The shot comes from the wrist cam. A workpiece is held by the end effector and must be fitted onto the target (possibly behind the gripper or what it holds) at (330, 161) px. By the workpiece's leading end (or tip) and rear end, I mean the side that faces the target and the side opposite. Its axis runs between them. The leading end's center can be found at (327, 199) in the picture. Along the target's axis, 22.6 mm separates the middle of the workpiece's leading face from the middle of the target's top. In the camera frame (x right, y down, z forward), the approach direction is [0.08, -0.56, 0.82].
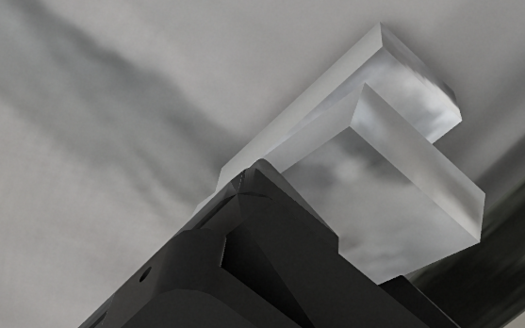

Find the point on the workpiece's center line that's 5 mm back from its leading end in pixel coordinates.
(323, 212)

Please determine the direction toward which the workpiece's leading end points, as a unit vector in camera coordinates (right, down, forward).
[0.29, -0.66, 0.69]

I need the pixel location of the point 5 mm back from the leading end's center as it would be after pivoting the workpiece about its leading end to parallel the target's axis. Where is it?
(327, 210)

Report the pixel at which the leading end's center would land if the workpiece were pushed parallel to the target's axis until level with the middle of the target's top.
(329, 157)

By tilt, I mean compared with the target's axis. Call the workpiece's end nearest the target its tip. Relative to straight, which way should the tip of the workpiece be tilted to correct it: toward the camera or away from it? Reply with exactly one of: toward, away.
away

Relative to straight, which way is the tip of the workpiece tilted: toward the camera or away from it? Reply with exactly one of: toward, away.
toward

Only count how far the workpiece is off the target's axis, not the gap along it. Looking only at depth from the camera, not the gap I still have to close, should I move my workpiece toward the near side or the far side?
Toward the far side.

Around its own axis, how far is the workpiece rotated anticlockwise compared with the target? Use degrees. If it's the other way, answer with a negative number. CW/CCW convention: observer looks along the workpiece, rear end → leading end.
1

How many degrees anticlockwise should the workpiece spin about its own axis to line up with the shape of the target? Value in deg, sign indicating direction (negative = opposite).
-1

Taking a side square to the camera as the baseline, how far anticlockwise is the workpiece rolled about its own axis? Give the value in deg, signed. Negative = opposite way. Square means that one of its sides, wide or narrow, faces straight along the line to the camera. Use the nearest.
-29
